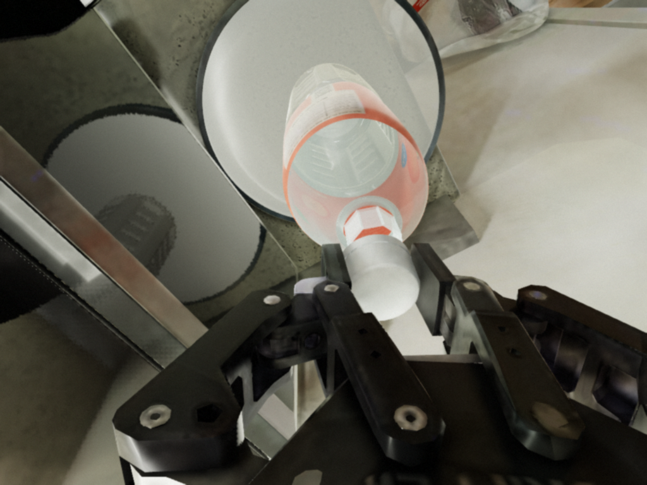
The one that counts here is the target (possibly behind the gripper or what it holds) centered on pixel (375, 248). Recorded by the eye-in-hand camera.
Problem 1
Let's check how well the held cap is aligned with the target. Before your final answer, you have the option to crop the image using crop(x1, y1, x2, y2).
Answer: crop(320, 190, 450, 320)
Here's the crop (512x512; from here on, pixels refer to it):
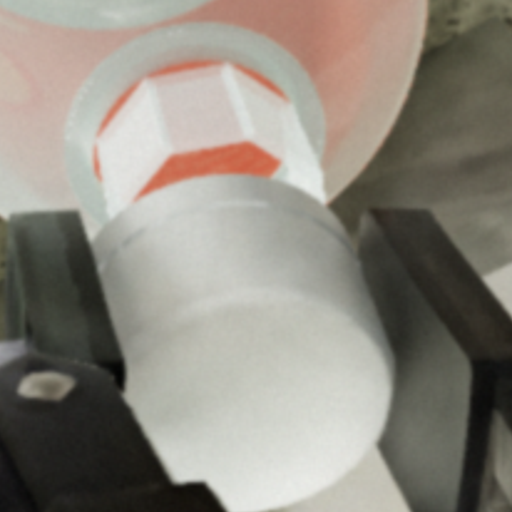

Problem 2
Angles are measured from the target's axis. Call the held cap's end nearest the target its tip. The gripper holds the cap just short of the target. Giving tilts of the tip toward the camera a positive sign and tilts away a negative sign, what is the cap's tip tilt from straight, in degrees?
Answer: +6°

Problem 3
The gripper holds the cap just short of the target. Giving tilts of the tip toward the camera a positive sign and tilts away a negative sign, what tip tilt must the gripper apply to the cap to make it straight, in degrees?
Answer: -6°

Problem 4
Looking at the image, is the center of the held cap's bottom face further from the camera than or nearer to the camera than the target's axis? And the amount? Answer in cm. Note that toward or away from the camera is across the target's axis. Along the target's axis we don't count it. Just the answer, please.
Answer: 0.17 cm further

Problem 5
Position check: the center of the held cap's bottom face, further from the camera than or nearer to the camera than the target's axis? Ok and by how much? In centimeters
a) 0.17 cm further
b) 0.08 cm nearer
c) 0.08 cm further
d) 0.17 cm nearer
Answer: a

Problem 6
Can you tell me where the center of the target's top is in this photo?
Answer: [219, 229]

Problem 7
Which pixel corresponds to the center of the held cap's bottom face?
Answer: [213, 289]

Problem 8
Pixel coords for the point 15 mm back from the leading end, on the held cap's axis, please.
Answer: [239, 381]

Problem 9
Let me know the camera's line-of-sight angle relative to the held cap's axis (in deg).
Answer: 40

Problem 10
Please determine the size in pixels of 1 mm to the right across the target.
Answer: 8.9

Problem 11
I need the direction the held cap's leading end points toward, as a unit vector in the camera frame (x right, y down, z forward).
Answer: [-0.07, -0.58, 0.81]

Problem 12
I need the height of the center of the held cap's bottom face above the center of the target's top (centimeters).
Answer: 0.86

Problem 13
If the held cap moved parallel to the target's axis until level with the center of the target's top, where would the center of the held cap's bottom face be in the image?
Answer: [202, 247]

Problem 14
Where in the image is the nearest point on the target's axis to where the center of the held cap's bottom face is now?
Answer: [232, 270]
